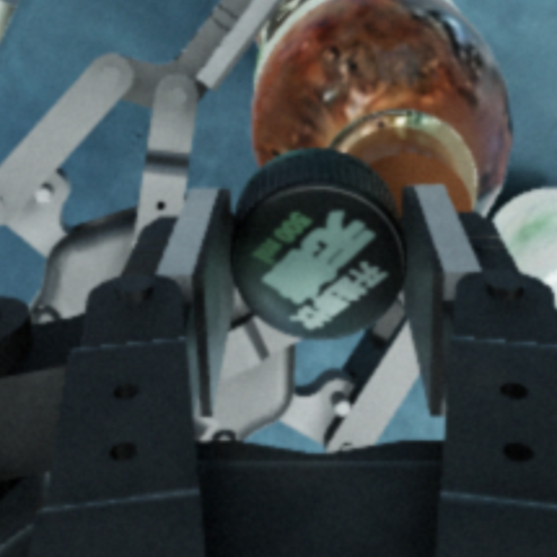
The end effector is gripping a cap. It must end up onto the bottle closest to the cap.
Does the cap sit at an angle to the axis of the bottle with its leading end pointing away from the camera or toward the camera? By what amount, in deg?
0°

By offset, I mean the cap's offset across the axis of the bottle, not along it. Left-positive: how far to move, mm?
-16.8 mm

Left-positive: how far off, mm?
16.8 mm

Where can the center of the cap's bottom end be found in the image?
(316, 225)

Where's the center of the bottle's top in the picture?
(405, 216)

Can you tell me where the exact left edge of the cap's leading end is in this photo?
(234, 234)

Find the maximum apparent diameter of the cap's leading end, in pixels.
166 px

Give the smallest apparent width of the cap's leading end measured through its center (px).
151 px

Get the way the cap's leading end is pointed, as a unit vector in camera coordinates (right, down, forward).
[0.05, -0.29, 0.96]

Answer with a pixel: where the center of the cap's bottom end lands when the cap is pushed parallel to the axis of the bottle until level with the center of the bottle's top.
(316, 217)

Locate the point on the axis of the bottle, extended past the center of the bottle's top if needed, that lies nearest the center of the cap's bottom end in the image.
(407, 224)
